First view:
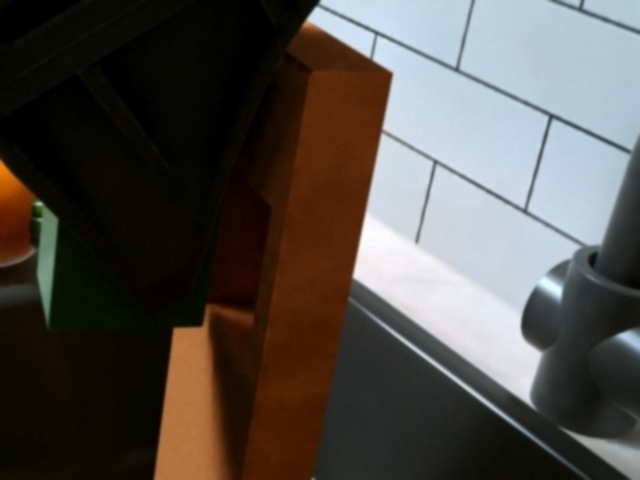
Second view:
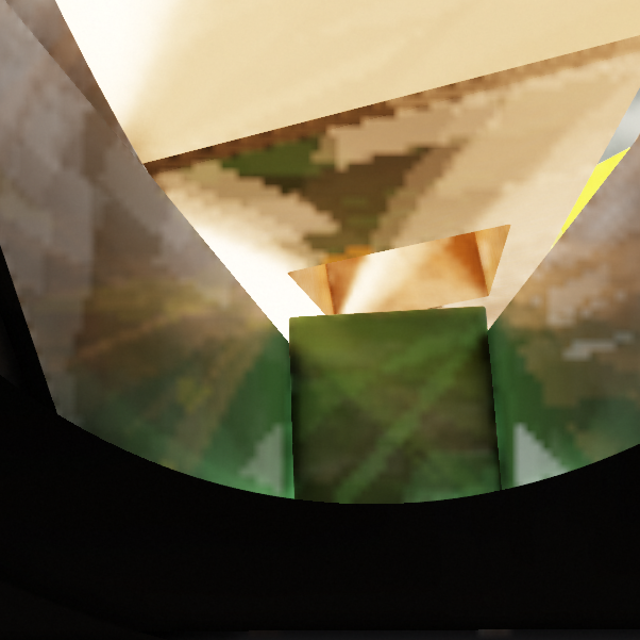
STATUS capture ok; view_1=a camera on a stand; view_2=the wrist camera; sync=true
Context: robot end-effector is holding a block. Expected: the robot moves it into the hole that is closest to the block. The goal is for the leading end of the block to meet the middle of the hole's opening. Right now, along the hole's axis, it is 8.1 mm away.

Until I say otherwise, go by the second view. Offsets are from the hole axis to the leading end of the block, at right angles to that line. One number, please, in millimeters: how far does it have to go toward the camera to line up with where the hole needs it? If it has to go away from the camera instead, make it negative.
-4.0 mm
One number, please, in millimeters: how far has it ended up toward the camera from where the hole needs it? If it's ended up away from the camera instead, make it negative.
+4.0 mm
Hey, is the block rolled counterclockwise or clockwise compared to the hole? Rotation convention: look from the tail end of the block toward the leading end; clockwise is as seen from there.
clockwise
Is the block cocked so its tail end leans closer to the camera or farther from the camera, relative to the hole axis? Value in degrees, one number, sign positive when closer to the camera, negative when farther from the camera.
-0.4
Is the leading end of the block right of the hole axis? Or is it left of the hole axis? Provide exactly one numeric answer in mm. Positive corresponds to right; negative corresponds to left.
-4.7
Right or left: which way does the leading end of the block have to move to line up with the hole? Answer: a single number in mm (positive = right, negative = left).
4.7
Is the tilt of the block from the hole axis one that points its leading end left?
no
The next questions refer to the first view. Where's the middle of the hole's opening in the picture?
[235, 259]
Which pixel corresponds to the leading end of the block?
[202, 238]
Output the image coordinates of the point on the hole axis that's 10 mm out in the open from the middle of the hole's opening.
[199, 261]
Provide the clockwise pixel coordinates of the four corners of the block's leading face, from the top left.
[201, 150], [225, 198], [203, 327], [181, 274]
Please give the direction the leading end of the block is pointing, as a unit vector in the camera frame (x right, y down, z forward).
[0.93, 0.01, 0.37]
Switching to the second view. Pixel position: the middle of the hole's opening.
[404, 286]
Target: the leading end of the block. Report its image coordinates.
[384, 334]
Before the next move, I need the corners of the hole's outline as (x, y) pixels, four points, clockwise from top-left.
[286, 272], [511, 223], [488, 296], [336, 326]
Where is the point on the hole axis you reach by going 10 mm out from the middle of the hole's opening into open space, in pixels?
[416, 345]
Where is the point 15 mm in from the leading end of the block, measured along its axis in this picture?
[389, 430]
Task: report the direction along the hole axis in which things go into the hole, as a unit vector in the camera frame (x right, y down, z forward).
[-0.16, -0.97, 0.20]
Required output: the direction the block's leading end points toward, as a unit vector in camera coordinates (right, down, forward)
[-0.04, -0.98, 0.17]
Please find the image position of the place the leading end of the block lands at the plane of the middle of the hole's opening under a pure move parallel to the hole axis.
[375, 286]
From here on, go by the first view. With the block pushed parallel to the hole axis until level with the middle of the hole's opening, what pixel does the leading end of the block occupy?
[231, 237]
